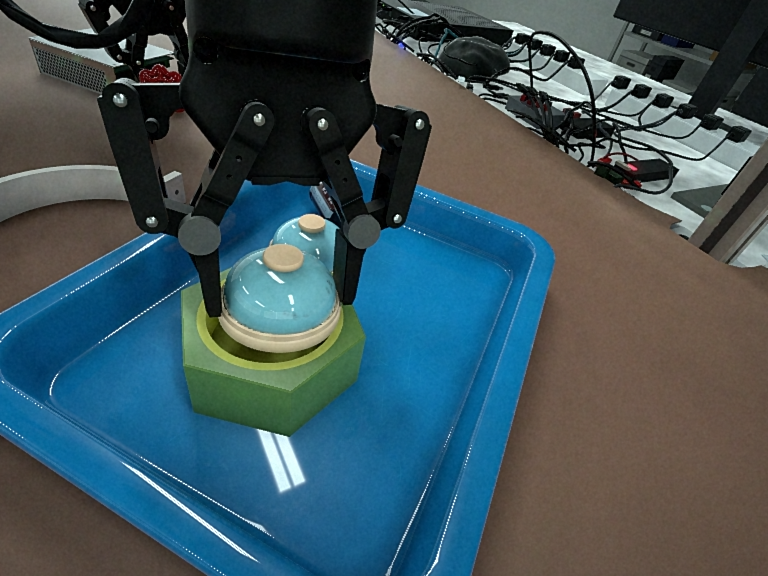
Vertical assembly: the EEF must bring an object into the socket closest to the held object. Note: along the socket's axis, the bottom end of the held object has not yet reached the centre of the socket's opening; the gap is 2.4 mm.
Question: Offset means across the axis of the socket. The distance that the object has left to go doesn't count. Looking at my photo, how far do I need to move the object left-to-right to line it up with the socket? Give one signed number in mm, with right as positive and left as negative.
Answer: -4.2 mm
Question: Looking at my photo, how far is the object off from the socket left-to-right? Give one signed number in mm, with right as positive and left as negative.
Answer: +4.2 mm
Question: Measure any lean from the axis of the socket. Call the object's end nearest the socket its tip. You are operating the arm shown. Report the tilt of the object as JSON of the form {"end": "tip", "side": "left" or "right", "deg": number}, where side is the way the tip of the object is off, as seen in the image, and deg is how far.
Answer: {"end": "tip", "side": "left", "deg": 2}
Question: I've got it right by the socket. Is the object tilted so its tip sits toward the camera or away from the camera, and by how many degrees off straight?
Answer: Tip toward the camera, 3°
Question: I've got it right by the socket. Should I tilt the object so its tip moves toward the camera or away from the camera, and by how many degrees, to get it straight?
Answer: Tip away from the camera, 3°
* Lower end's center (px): (280, 310)
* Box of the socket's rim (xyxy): [205, 272, 335, 363]
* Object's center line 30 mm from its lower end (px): (282, 268)
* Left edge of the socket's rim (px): (205, 313)
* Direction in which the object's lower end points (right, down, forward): [-0.19, 0.78, 0.60]
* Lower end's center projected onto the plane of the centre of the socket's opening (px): (280, 313)
